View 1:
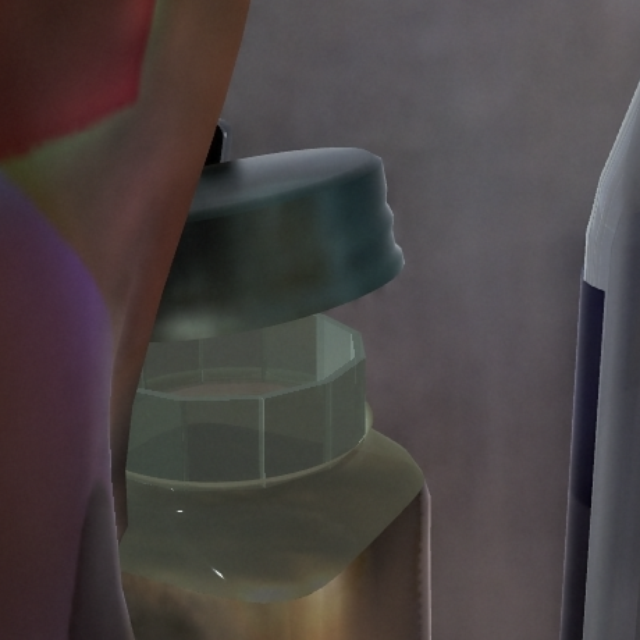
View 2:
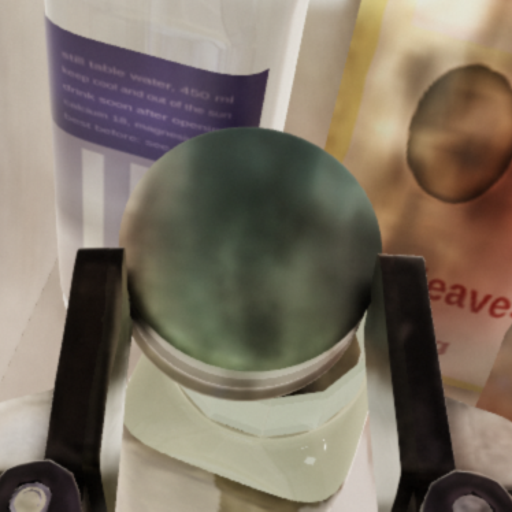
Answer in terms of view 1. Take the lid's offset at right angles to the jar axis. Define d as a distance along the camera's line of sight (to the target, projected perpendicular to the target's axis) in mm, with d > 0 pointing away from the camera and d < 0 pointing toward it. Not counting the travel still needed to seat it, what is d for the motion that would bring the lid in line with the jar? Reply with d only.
-5.8

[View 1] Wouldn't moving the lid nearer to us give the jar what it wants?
Yes

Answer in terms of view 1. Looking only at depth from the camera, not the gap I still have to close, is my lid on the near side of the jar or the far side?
It's on the far side.

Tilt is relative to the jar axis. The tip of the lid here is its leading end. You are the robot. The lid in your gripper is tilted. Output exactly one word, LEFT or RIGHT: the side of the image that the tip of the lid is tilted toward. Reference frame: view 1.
RIGHT

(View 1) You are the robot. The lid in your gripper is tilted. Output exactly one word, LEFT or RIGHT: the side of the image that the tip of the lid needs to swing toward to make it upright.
LEFT

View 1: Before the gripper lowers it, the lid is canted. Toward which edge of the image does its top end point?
Left

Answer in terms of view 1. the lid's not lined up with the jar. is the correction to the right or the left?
to the left

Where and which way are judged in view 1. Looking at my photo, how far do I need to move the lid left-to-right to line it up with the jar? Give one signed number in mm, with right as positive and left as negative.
-3.4 mm

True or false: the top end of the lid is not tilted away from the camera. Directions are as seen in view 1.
False
